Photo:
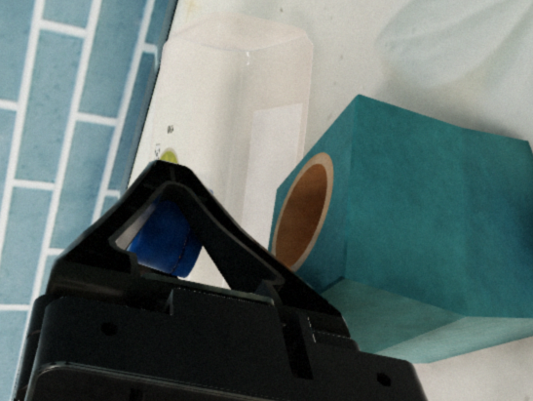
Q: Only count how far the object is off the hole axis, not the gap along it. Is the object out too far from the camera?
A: Yes
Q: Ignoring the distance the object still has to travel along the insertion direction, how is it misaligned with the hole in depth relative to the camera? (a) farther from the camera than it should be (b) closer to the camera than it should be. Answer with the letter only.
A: a
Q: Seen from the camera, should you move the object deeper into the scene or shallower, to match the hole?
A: Shallower
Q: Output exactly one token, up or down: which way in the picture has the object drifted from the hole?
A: down
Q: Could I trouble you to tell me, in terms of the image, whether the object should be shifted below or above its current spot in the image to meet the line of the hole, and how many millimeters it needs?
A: Above, 15 mm
